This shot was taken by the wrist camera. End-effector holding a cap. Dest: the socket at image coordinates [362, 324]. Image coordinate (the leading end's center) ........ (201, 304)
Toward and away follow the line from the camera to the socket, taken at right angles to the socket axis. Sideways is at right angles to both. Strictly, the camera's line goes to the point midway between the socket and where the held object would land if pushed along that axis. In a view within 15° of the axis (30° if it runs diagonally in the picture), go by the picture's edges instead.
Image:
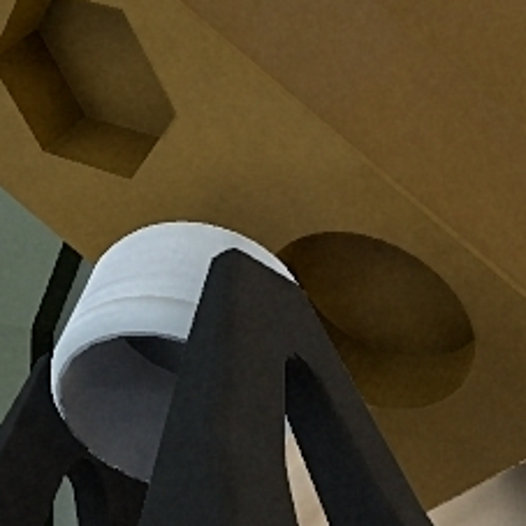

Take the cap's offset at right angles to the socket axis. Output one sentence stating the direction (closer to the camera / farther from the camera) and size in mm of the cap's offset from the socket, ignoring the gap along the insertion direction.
The cap is 1.3 mm closer to the camera.
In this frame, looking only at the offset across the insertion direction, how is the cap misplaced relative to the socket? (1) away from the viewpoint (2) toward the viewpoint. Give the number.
2
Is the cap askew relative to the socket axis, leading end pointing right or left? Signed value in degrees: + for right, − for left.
-14
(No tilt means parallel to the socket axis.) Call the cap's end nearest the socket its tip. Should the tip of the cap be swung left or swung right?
It should be swung right.
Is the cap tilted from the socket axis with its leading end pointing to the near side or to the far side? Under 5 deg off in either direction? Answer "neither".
far side
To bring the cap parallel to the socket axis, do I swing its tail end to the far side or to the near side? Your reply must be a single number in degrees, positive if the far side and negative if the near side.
7
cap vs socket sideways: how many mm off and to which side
21.9 mm, left
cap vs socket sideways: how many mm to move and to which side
21.9 mm, right
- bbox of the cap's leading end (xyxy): [98, 216, 309, 382]
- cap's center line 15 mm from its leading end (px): (176, 378)
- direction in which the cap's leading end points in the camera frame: [0.21, -0.57, 0.80]
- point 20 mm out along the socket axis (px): (314, 413)
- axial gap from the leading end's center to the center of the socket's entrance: 16.0 mm
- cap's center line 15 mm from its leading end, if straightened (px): (149, 372)
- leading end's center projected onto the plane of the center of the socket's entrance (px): (248, 242)
